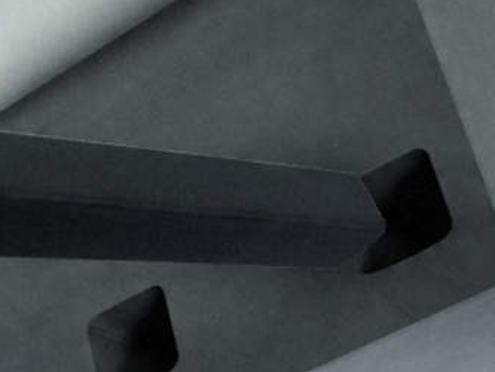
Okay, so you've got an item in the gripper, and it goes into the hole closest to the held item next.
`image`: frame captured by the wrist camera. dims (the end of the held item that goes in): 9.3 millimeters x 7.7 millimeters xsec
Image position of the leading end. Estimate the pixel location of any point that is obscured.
(345, 221)

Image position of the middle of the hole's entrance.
(392, 212)

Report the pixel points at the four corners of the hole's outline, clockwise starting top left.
(331, 192), (424, 143), (457, 234), (359, 281)

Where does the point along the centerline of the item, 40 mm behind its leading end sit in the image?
(96, 202)

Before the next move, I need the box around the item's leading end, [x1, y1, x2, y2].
[299, 169, 394, 274]

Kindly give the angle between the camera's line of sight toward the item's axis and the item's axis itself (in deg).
34 degrees

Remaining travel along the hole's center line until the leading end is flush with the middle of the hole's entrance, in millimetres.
6.3 mm

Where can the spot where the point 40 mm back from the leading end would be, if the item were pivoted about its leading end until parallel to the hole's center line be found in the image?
(94, 112)

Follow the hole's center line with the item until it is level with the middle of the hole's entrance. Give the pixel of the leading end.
(380, 236)

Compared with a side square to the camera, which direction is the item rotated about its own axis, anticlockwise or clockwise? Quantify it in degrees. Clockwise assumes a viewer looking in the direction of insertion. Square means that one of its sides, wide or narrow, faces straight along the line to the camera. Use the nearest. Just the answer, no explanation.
Anticlockwise, 35 degrees

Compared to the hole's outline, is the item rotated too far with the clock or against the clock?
against

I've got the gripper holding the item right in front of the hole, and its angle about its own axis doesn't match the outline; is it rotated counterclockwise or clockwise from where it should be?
It's rotated 7° counterclockwise from where it should be.

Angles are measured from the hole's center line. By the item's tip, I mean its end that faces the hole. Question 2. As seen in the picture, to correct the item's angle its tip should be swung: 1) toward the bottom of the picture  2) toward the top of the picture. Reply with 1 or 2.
1

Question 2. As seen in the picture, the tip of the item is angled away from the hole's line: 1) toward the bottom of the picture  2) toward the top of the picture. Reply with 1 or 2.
2

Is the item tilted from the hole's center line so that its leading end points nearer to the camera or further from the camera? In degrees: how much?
Further, 6 degrees
